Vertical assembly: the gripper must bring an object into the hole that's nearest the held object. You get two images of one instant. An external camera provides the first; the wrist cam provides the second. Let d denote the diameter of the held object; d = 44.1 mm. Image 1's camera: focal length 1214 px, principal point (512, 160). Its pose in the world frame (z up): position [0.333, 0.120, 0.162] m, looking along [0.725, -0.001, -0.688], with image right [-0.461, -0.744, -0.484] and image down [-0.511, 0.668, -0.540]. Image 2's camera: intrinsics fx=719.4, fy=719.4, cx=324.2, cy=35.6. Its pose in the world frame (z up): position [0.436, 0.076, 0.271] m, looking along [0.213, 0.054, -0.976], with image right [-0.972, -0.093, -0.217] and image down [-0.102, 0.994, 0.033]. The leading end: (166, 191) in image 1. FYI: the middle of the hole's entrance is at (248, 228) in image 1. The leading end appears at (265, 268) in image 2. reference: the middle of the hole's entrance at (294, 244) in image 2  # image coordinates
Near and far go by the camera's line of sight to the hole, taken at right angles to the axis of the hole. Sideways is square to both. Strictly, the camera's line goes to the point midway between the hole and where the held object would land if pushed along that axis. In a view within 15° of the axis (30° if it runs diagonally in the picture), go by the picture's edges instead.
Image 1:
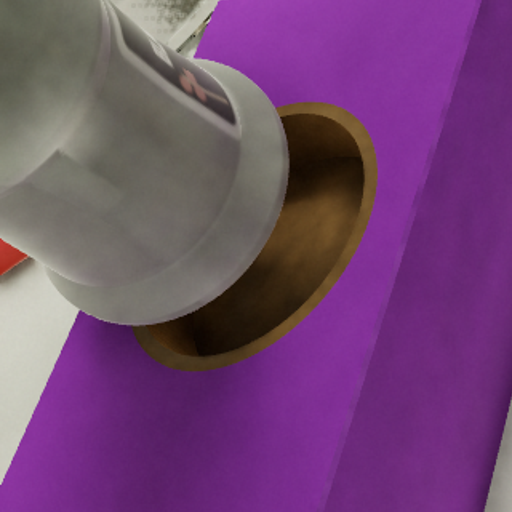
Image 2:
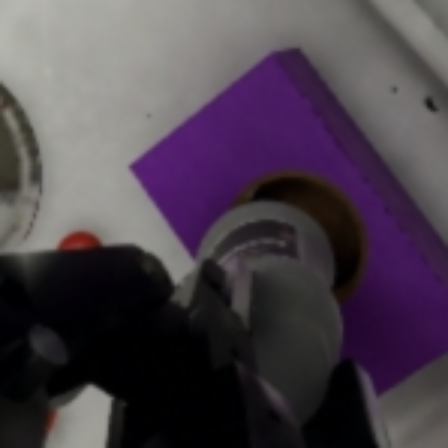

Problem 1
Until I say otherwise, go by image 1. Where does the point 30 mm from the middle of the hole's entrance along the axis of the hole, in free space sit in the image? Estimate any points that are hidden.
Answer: (116, 124)

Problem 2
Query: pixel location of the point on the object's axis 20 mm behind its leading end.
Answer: (89, 142)

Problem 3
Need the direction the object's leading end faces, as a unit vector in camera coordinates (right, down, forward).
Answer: [0.30, 0.38, 0.88]

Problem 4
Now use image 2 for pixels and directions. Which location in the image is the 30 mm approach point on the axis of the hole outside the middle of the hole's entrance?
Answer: (267, 276)

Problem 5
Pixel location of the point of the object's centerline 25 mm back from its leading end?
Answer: (265, 299)

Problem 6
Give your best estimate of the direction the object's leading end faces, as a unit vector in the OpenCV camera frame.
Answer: [-0.09, -0.04, 1.00]

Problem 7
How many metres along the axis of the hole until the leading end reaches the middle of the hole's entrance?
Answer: 0.0117 m

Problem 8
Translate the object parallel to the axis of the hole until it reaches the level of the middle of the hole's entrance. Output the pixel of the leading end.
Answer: (275, 255)

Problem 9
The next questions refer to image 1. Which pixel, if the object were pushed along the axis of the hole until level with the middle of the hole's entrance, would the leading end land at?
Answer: (214, 228)

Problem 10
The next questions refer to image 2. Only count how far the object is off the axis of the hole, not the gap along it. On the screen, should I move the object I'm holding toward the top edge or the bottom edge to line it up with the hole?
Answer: top

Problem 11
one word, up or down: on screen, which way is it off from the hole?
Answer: down

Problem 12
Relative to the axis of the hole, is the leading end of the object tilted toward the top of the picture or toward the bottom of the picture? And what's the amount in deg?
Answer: 0°

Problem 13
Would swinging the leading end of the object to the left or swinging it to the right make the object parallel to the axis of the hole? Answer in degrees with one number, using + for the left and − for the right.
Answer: -18

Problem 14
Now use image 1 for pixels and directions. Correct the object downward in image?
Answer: No

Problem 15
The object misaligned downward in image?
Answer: Yes
